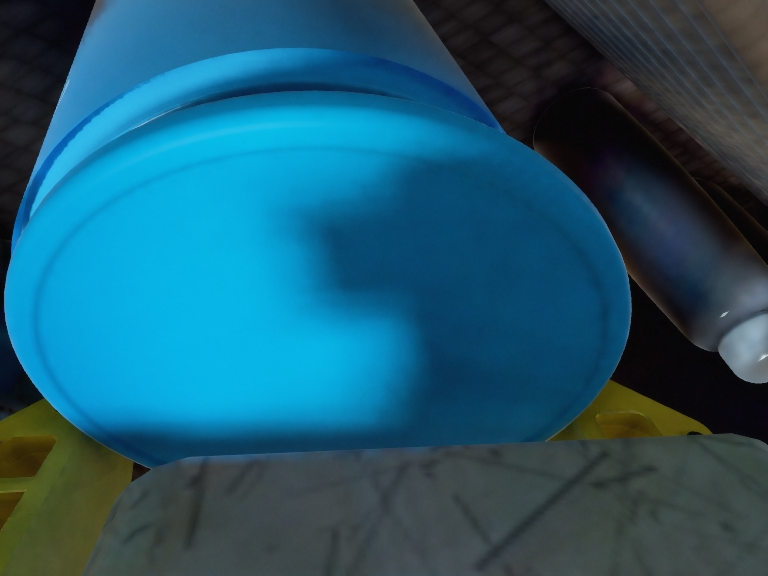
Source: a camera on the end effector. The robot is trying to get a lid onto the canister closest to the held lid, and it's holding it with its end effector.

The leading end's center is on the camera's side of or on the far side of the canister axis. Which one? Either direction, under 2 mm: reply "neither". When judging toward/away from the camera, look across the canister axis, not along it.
neither
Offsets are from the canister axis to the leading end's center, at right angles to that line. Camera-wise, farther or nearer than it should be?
Farther
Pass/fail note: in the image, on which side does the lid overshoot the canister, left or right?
Right
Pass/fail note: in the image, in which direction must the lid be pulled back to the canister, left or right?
Left
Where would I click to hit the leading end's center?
[332, 355]
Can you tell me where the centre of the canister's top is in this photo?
[303, 307]
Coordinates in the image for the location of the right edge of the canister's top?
[527, 267]
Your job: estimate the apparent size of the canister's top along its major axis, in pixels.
500 px
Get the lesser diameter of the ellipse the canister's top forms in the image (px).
352 px
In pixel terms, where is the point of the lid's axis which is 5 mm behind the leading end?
[331, 378]
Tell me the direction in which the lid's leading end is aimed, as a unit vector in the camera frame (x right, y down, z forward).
[-0.05, -0.72, 0.69]
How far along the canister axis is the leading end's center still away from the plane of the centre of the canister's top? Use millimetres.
12 mm
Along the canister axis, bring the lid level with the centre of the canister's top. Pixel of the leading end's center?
[323, 307]
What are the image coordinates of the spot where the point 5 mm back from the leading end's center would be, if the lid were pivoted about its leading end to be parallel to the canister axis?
[336, 378]
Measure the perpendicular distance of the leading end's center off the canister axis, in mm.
4 mm
